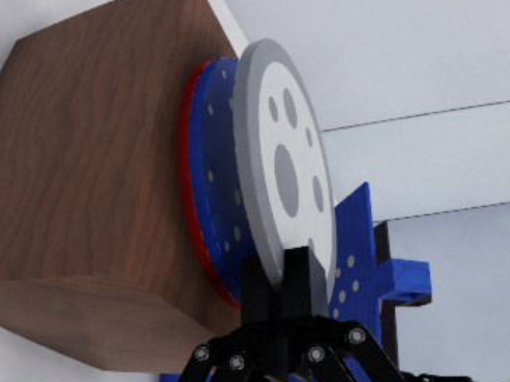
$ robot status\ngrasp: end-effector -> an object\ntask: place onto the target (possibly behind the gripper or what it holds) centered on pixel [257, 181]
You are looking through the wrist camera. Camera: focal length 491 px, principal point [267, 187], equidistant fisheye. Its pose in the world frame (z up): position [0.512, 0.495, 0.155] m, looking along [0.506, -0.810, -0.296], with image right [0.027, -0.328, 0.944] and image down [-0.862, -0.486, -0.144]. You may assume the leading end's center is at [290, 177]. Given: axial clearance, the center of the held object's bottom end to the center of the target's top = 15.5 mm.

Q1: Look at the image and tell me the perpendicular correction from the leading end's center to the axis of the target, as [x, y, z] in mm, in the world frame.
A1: [6.4, -9.3, 0.0]

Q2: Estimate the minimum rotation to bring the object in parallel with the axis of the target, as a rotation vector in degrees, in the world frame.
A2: [2, 0, 0]

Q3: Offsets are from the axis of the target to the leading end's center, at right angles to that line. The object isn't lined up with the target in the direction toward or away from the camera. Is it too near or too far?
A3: Too near

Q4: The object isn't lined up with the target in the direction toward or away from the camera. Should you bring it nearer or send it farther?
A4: Farther

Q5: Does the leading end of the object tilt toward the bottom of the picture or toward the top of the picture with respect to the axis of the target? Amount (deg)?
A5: down, 1°

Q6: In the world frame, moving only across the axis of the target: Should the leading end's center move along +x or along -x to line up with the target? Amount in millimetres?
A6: +x, 6.4 mm

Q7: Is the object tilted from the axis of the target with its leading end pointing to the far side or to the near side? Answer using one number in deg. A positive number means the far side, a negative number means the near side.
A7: 1

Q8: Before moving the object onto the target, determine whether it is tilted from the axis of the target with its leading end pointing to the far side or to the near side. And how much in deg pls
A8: far side, 1°
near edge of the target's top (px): [204, 190]
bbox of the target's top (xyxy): [200, 57, 293, 310]
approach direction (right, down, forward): [-0.94, 0.14, 0.30]
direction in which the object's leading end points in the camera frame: [-0.93, 0.17, 0.32]
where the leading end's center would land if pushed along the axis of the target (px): [247, 184]
